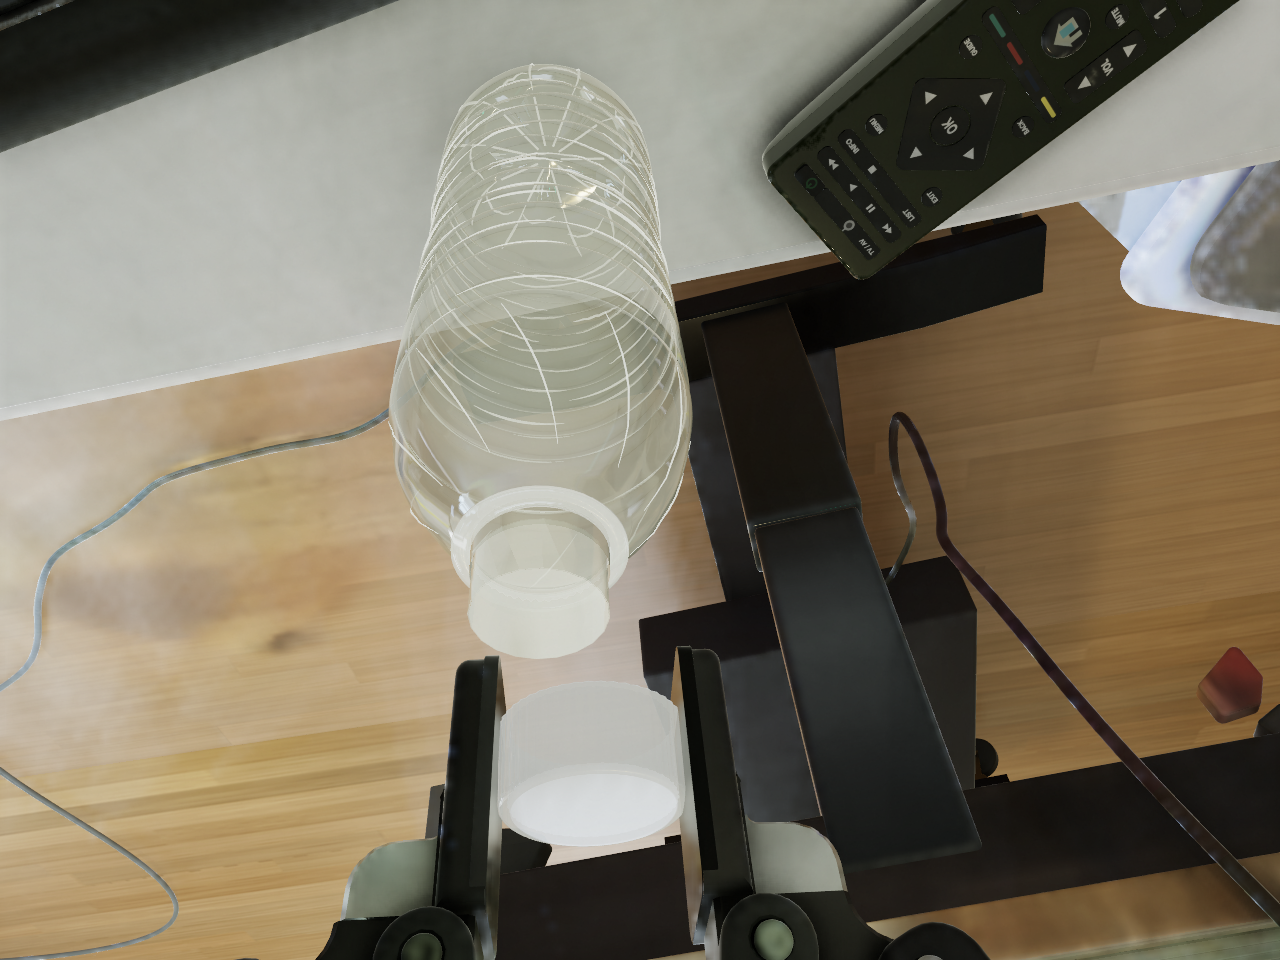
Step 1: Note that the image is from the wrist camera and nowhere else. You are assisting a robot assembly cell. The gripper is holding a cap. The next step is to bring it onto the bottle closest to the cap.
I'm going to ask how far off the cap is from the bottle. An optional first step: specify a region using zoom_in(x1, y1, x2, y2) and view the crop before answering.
zoom_in(380, 500, 800, 920)
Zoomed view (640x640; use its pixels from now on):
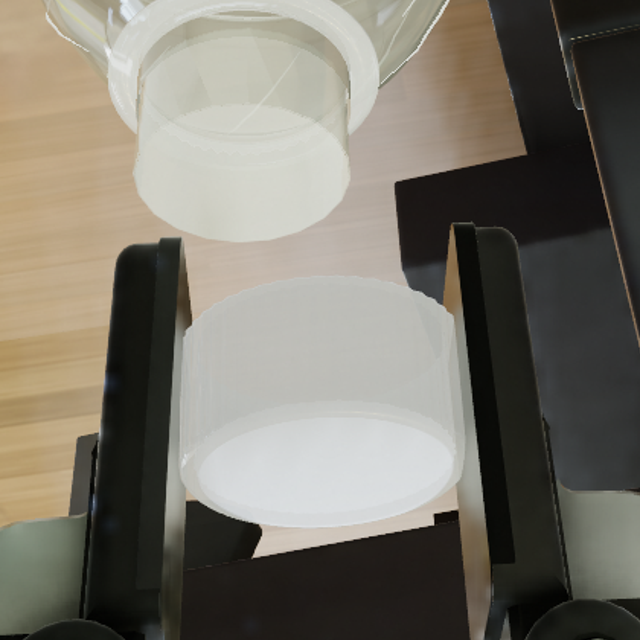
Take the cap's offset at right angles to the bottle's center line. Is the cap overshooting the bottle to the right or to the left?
right
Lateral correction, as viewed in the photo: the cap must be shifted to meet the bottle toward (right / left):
Left
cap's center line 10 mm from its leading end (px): (324, 440)
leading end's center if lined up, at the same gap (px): (239, 322)
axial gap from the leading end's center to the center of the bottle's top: 18.9 mm
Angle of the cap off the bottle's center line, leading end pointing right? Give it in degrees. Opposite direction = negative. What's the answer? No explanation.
0
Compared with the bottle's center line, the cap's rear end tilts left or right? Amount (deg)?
0°
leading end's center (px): (321, 347)
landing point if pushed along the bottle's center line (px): (317, 203)
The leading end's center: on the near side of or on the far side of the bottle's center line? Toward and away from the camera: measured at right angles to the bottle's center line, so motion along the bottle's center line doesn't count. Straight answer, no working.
far side
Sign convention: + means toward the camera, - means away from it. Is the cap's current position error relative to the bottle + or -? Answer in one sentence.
The error is -.
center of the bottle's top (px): (242, 176)
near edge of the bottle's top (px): (240, 103)
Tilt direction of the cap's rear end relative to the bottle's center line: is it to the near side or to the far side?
far side
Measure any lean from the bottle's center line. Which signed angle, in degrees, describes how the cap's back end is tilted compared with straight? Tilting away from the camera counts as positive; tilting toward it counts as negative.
+5°
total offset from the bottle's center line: 9.7 mm
